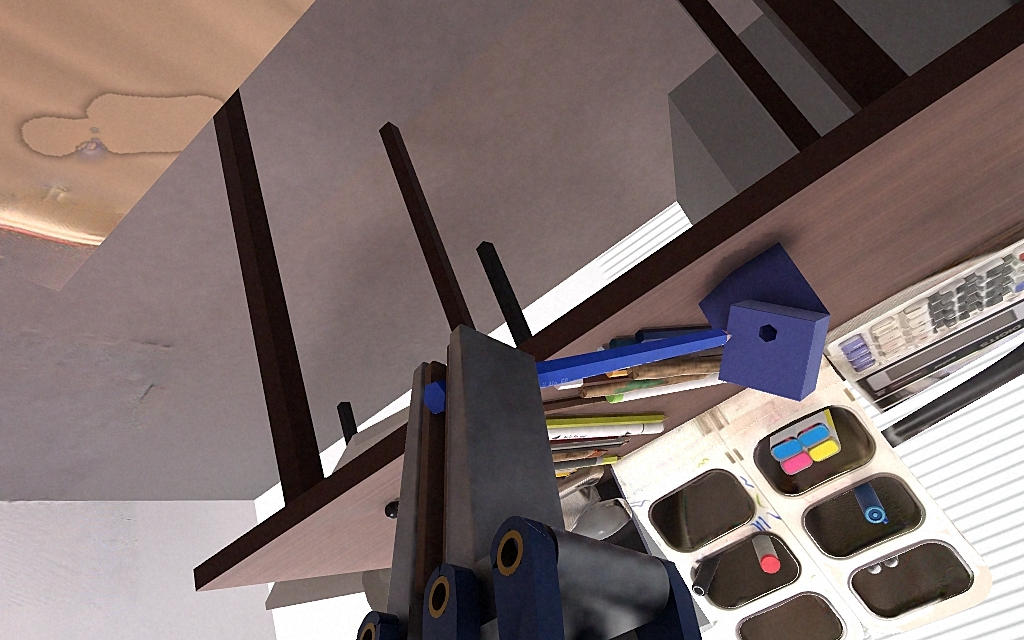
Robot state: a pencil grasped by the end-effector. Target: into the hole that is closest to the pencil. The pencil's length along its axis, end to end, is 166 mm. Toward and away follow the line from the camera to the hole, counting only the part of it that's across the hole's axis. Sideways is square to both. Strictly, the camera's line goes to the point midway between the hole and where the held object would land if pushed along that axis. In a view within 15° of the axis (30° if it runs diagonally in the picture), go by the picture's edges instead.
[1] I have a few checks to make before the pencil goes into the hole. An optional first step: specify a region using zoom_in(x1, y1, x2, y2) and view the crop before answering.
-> zoom_in(700, 280, 810, 390)
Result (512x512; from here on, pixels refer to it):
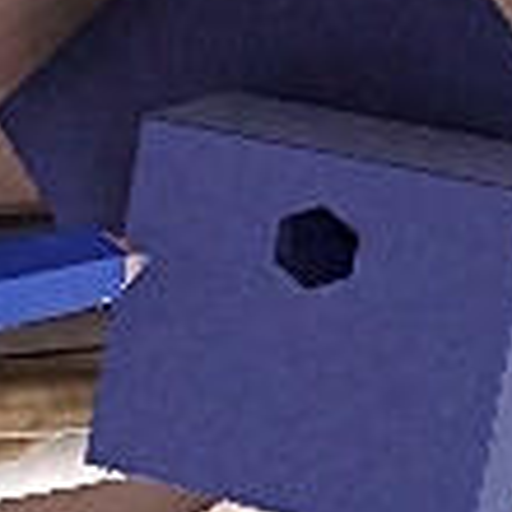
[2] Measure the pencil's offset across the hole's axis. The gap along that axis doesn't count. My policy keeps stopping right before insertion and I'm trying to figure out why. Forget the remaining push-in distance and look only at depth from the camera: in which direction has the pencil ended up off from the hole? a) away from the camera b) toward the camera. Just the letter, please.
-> a
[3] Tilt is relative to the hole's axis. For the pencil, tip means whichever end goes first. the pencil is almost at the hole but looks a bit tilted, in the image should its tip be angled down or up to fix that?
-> its tip should be angled up.
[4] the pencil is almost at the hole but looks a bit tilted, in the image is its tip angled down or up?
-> its tip is angled down.
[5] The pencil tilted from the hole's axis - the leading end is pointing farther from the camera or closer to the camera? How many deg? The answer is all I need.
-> Closer, 1 degree
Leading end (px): (142,255)
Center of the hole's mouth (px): (315,247)
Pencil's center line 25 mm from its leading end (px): (24,280)
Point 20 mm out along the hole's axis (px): (246,276)
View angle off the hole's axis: 19 degrees
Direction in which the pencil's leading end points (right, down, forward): [0.65, -0.07, 0.76]
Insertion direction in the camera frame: [0.62, -0.12, 0.77]
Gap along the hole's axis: 31.4 mm
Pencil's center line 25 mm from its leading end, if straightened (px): (34,295)
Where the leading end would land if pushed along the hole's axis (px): (258,212)
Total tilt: 3 degrees
